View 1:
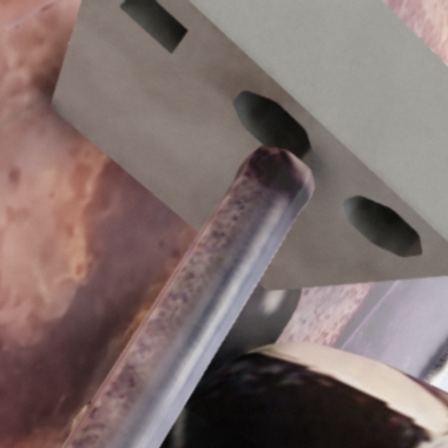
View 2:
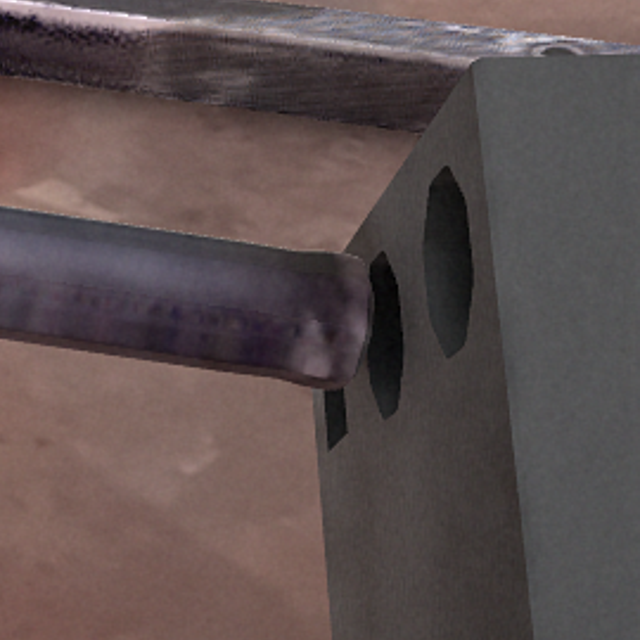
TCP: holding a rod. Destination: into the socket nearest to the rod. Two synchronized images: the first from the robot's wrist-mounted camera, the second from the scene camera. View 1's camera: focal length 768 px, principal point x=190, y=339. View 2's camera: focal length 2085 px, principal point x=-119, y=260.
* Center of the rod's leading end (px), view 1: x=285, y=165
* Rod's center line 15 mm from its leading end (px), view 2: x=203, y=302
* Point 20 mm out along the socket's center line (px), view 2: x=176, y=340
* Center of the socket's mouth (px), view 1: x=272, y=127
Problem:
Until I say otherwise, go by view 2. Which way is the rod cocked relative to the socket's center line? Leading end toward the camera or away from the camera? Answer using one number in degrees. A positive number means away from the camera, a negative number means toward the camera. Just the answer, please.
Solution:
1
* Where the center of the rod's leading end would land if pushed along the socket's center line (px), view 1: x=296, y=150
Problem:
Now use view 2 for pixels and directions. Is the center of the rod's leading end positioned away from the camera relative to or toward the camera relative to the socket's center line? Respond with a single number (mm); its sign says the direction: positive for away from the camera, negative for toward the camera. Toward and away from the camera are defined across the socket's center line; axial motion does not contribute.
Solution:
-5.5
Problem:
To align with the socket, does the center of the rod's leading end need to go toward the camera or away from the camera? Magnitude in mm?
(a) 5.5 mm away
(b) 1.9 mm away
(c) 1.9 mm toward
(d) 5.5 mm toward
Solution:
a
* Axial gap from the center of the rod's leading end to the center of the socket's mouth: 3.2 mm
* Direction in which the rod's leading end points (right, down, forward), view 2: [0.99, 0.15, 0.00]
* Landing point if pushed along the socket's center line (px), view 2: x=396, y=325
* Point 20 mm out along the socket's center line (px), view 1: x=199, y=221
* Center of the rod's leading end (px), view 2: x=361, y=326
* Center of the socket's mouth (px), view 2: x=383, y=335
